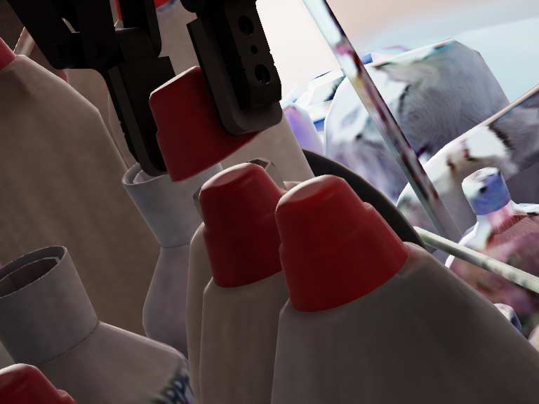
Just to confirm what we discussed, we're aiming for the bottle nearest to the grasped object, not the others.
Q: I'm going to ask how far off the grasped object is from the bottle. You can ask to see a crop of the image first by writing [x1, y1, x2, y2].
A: [110, 70, 300, 260]
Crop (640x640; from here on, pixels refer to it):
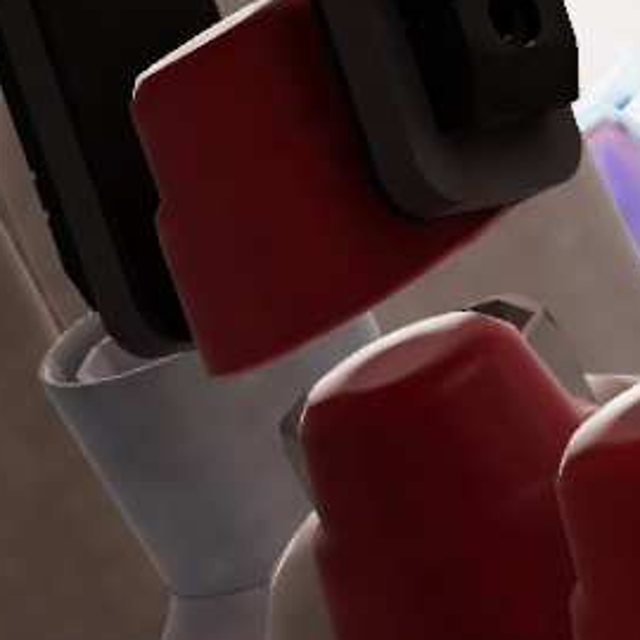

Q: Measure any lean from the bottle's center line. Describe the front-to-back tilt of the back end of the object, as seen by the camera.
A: Leaning away from the camera

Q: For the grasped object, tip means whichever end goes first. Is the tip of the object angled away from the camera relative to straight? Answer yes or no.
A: no

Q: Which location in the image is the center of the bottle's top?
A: (412, 367)

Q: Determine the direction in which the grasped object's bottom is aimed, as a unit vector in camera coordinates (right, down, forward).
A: [0.52, 0.84, 0.15]

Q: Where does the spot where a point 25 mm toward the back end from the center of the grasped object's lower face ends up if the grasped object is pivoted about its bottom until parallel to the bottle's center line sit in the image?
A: (254, 56)

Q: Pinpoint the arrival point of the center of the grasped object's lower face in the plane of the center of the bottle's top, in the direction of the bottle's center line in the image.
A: (411, 368)

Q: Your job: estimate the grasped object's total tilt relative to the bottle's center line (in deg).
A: 10°
